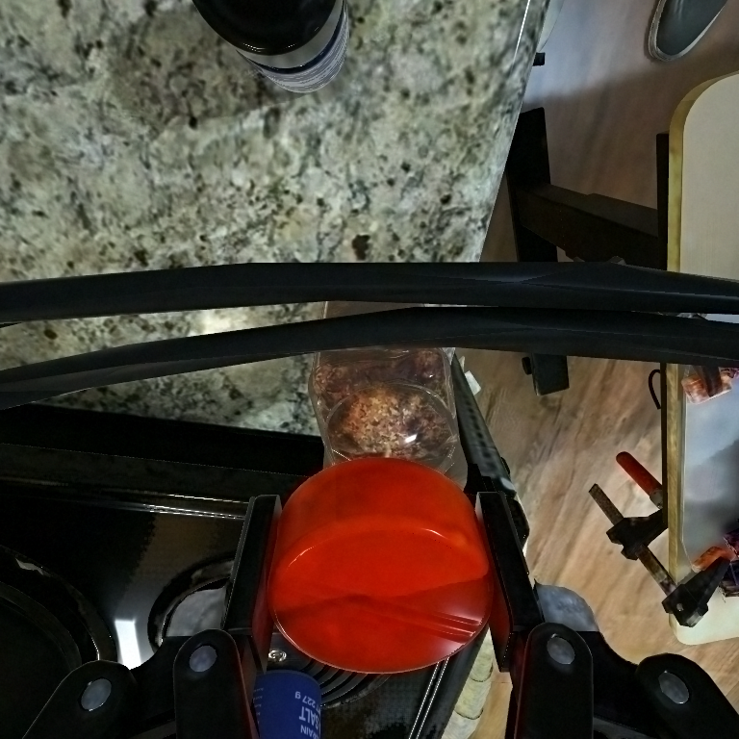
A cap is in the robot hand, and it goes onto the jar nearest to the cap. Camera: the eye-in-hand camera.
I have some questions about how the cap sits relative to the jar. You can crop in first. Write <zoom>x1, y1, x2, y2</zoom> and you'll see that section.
<zoom>140, 270, 540, 670</zoom>
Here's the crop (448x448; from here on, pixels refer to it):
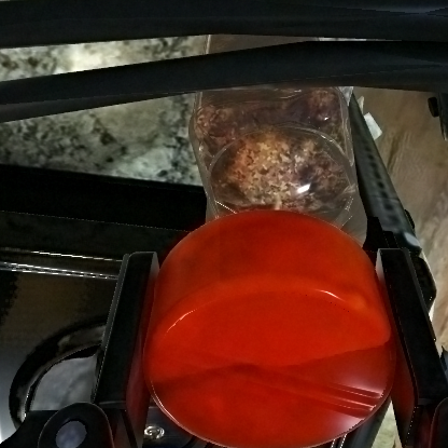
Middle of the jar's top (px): (285,233)
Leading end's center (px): (267,299)
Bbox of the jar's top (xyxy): [205, 164, 367, 293]
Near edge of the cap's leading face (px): (258,208)
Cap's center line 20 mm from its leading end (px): (269,370)
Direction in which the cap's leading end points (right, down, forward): [-0.01, -0.45, 0.89]
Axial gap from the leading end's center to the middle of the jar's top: 31 mm
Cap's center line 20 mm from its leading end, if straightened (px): (271,370)
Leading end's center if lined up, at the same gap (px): (294,313)
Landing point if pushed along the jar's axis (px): (263,220)
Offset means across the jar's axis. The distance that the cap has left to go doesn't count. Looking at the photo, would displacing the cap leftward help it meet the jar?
No
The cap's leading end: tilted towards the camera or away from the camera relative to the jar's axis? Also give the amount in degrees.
Away, 1°
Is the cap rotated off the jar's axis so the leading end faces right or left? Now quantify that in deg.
Right, 1°
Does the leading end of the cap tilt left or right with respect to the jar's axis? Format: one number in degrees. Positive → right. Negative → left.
+1
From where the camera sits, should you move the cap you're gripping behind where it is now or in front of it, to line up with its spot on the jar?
Behind
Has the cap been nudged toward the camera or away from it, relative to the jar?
Toward it
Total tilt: 1°
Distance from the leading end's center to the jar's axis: 9 mm
